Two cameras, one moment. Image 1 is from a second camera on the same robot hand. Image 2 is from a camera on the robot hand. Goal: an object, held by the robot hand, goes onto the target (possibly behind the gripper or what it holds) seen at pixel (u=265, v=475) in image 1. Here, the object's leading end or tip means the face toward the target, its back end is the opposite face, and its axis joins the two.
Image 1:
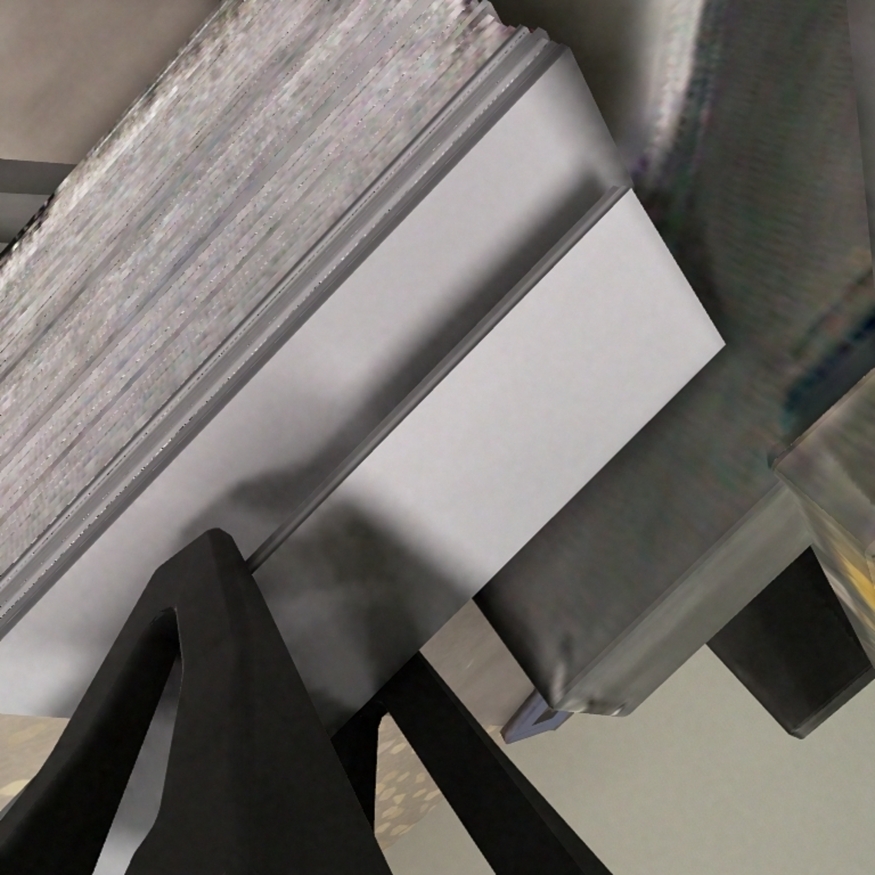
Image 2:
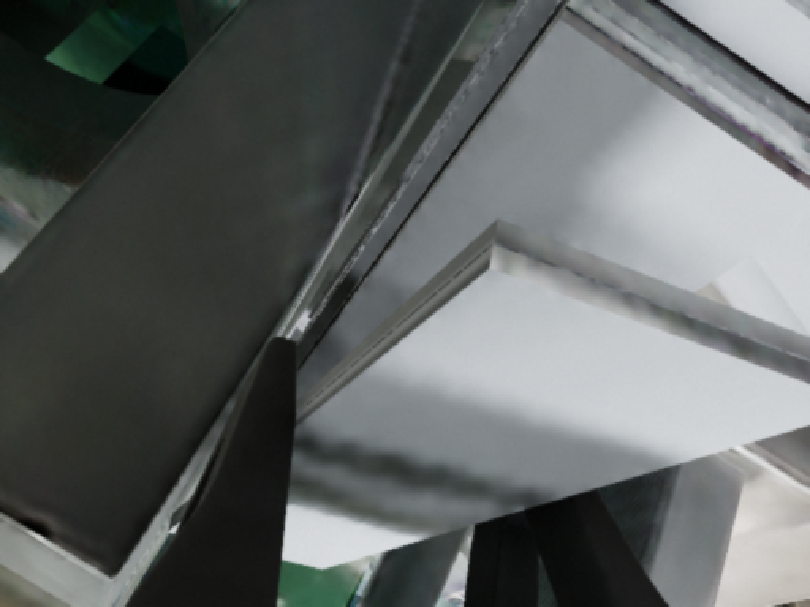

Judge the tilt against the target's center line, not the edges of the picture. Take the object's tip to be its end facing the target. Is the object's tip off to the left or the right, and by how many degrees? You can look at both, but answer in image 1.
The right, 3°

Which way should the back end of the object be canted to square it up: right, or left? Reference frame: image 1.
It should be canted right.

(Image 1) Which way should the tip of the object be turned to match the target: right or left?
Left

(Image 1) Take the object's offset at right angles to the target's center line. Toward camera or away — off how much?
3.5 mm away from the camera.

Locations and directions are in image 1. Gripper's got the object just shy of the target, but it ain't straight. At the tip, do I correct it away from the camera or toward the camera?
Toward

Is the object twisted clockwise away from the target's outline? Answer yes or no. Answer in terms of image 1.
Yes

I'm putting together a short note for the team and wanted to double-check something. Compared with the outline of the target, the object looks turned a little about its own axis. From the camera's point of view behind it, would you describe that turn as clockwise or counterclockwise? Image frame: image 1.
Clockwise

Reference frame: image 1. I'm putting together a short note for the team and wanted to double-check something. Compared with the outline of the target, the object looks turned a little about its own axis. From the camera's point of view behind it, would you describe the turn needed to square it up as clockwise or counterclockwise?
Counterclockwise
